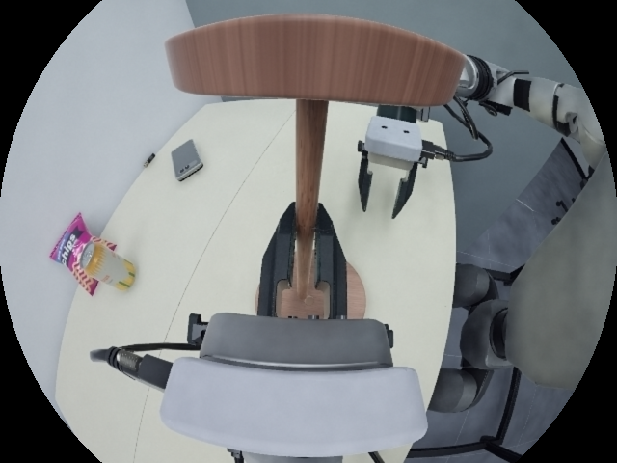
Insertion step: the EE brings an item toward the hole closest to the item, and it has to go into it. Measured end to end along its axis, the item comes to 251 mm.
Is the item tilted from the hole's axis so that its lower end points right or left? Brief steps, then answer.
Lower end at [302, 295]
50 mm back along its center line: [303, 280]
If it were straight, that would be at [295, 284]
The difference has a component of 7.5 px right
At about 1.0 px/mm, that's 7.5 / 1.0 = 7.5 mm
Its back end leans asin(7.5 / 50) = 9° that way, so its lower end points left
Answer: Left
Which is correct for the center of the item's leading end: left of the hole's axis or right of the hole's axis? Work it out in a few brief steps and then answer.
Lower end at [302, 295], hole at [309, 300]
Gap along the axis ≈ 17.1 mm
Pushed straight in, it lands at [304, 297]
Its miss has a component of 4.8 px left
Scale that way ≈ 0.78 px/mm
Offset = 4.8 / 0.78 = 6.2 mm
Answer: Left
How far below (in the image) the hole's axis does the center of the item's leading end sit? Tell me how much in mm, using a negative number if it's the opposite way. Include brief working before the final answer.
Lower end at [302, 295], hole at [309, 300]
Gap along the axis ≈ 17.1 mm
Pushed straight in, it lands at [304, 297]
Its miss has a component of 2.4 px up in the image
Scale that way ≈ 0.76 px/mm
Offset = 2.4 / 0.76 = 3.2 mm
Answer: -3.2
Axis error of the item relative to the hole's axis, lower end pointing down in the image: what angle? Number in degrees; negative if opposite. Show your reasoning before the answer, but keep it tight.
Lower end at [302, 295]
50 mm back along its center line: [303, 280]
If it were straight, that would be at [295, 284]
The difference has a component of 4.0 px up in the image
At about 0.97 px/mm, that's 4.0 / 0.97 = 4.1 mm
Its back end leans asin(4.1 / 50) = 5° that way, so its lower end points down in the image
Answer: 5
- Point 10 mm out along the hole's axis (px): [308, 298]
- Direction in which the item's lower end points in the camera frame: [-0.04, 0.56, 0.83]
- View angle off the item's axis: 17°
